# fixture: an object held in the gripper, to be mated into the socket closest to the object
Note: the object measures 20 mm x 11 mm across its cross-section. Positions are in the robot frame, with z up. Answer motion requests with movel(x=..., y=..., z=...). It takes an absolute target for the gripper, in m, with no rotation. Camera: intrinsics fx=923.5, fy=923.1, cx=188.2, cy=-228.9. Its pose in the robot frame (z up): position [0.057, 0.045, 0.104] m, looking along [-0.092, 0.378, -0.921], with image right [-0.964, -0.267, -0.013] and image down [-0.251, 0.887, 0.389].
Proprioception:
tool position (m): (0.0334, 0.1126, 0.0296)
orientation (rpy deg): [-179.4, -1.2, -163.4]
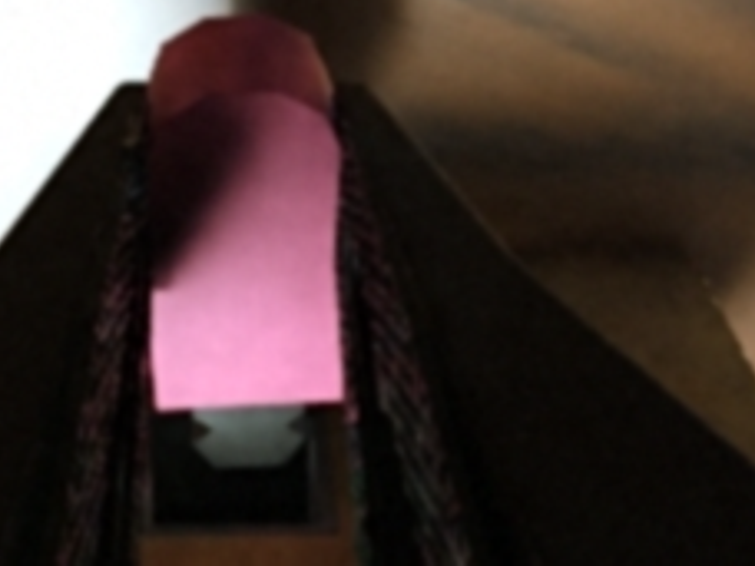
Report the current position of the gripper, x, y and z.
(0.0334, 0.1126, 0.0296)
